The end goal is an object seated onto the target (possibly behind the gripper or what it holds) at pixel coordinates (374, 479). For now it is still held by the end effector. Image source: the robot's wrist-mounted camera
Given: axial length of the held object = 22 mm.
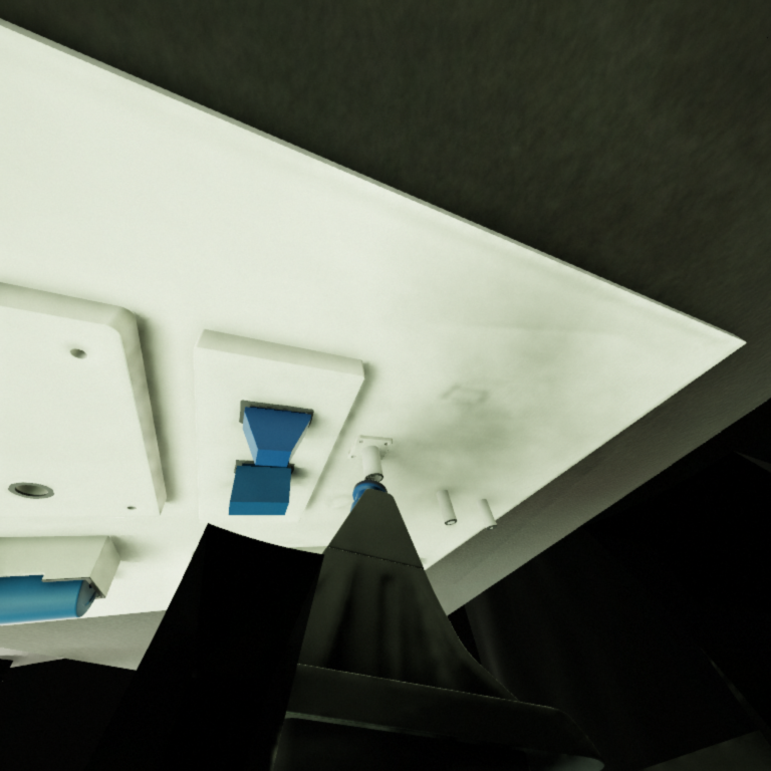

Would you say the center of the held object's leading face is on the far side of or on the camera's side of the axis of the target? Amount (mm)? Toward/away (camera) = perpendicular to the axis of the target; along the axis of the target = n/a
Camera's side, 2.8 mm
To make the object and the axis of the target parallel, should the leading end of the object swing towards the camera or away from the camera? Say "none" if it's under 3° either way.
Towards
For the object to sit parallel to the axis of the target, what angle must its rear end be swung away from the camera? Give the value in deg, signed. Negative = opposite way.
19
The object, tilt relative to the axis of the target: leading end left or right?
Right
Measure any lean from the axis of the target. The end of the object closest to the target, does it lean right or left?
It leans right.
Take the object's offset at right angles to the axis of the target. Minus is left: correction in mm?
2.2 mm
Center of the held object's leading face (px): (370,491)
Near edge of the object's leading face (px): (370,478)
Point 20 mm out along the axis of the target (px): (380,525)
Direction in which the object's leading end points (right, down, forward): [0.08, -0.46, 0.88]
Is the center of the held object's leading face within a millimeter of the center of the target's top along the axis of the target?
No
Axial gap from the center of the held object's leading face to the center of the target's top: 6.7 mm
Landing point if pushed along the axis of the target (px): (368,476)
